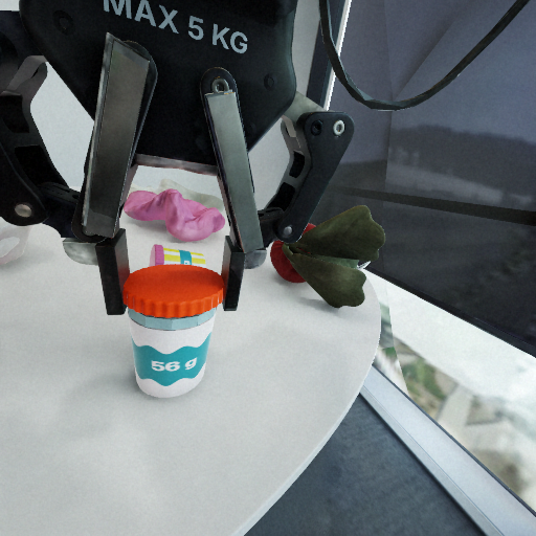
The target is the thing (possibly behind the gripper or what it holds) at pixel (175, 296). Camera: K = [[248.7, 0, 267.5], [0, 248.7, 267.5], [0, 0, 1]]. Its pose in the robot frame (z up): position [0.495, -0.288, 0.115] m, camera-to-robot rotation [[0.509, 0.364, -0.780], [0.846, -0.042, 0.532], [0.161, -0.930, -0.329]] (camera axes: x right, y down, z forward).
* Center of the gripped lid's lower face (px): [176, 293]
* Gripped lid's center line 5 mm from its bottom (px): [177, 284]
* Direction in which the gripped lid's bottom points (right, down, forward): [-0.13, 0.94, 0.33]
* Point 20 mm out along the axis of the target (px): [176, 261]
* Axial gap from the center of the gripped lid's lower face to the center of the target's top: 1.7 mm
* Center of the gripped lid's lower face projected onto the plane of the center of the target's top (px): [176, 295]
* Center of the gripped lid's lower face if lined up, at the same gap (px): [175, 293]
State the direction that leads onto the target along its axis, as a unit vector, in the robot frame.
[0.00, 0.00, -1.00]
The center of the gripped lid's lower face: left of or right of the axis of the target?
Right
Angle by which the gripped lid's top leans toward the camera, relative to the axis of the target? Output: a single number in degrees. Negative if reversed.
-0.6
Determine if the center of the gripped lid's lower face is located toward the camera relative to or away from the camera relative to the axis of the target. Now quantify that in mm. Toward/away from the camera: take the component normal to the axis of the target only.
Away, 0.6 mm
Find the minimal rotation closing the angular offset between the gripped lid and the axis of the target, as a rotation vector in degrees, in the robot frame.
[-1, 1, 0]
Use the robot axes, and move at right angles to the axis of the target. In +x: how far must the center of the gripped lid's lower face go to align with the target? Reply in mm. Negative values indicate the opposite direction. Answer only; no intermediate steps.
0.4
